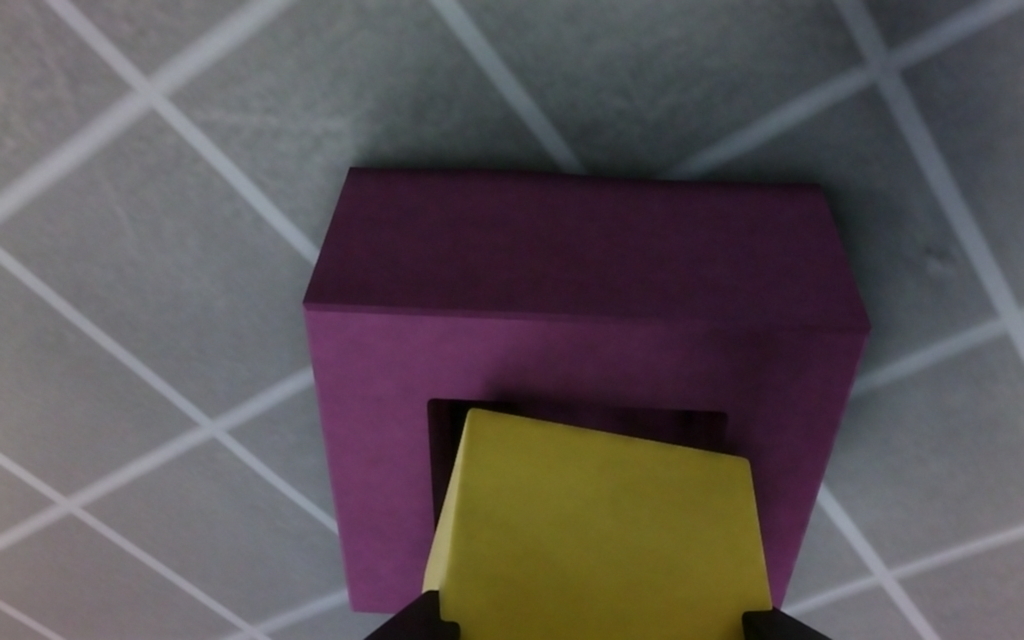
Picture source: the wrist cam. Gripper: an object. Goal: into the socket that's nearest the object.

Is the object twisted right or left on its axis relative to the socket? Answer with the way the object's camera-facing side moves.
right
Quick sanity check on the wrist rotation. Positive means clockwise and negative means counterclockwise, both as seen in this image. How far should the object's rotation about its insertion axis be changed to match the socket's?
-11°
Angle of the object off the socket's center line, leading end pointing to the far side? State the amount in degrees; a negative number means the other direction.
-3
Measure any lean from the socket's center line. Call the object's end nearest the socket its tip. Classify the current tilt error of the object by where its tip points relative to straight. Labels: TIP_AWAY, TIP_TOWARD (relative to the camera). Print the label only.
TIP_TOWARD
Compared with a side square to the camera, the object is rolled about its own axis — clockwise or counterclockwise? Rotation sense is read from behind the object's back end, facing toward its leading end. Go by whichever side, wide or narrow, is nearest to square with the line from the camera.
clockwise
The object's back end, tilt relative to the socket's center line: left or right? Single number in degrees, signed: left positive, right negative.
0
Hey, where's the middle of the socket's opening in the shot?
x=571, y=506
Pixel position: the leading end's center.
x=577, y=517
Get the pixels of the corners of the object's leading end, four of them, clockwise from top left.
x=469, y=404, x=754, y=457, x=664, y=609, x=425, y=569
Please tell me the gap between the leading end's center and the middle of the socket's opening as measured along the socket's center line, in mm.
2.0 mm
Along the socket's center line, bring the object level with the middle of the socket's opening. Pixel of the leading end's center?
x=577, y=505
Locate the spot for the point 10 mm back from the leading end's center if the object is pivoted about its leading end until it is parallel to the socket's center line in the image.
x=577, y=583
